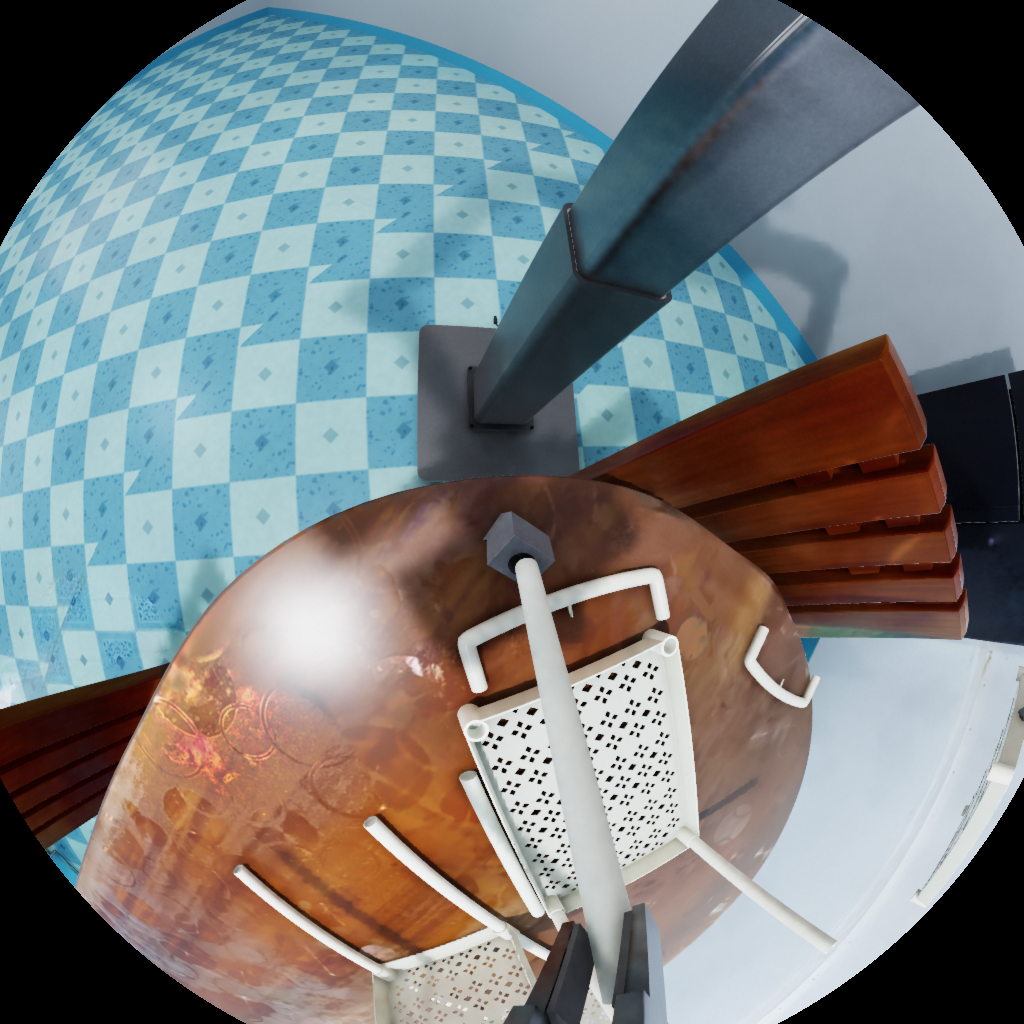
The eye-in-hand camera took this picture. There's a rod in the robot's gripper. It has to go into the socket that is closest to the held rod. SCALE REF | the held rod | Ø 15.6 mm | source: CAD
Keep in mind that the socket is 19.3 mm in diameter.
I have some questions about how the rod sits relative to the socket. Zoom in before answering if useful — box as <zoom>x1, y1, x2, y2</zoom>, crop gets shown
<zoom>480, 520, 580, 620</zoom>
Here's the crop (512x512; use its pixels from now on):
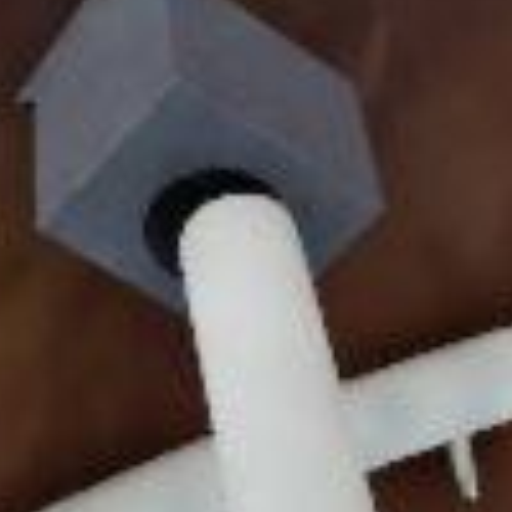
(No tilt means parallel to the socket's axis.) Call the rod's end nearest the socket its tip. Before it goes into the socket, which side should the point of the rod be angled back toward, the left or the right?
It should be angled back toward the right.
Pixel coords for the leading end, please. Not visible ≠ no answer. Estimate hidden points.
[238, 242]
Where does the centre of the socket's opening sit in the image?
[215, 227]
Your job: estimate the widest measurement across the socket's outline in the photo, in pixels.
145
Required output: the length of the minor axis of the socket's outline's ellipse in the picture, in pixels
115
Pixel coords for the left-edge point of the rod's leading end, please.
[179, 251]
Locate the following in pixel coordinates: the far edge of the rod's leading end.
[244, 288]
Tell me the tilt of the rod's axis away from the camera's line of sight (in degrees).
36
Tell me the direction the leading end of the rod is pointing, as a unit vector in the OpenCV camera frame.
[-0.10, -0.46, 0.88]
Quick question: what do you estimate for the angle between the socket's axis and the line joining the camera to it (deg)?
37
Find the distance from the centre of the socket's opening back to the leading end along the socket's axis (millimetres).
4
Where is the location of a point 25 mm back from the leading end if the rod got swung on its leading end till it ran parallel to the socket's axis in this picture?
[255, 364]
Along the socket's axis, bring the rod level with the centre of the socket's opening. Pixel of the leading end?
[235, 222]
